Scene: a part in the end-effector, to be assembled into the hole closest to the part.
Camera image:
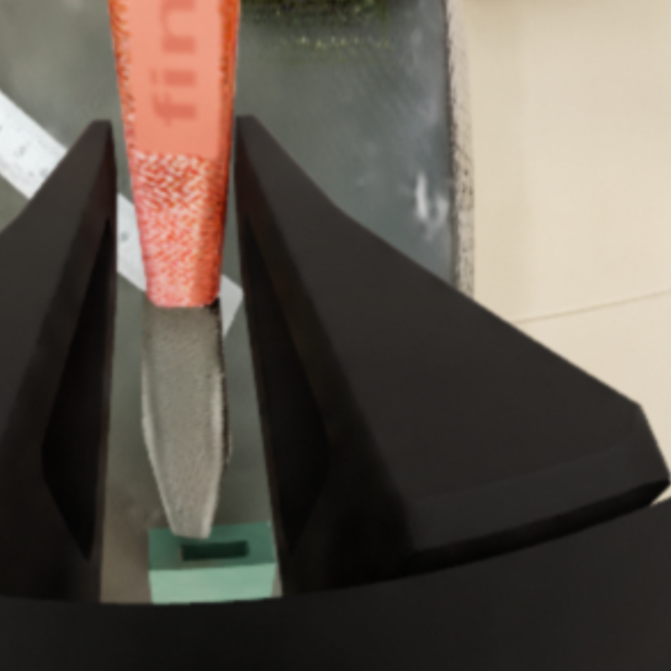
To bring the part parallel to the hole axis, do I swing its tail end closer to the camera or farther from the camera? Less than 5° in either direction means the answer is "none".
none
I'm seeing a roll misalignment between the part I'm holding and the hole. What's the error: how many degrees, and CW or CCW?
12.7° CW
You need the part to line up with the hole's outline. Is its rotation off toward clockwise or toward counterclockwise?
It's off toward clockwise.
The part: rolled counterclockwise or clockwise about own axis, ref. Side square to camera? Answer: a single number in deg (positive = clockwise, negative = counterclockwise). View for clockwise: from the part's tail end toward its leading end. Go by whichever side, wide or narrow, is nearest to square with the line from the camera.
11.4
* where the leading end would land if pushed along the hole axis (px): x=190, y=542
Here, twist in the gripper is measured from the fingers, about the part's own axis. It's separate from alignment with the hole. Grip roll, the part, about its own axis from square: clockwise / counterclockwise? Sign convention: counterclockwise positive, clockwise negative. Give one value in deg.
-12.0
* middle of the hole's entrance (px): x=214, y=551
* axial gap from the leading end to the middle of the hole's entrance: 4.0 mm
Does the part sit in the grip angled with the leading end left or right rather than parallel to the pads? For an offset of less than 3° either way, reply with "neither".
neither
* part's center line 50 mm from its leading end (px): x=187, y=438
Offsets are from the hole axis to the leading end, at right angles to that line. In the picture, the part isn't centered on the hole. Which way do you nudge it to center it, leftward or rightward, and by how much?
Rightward, 6.1 mm
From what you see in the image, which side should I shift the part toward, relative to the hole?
The right
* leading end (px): x=190, y=535
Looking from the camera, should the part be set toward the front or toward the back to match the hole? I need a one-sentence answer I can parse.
It should be set toward the front.
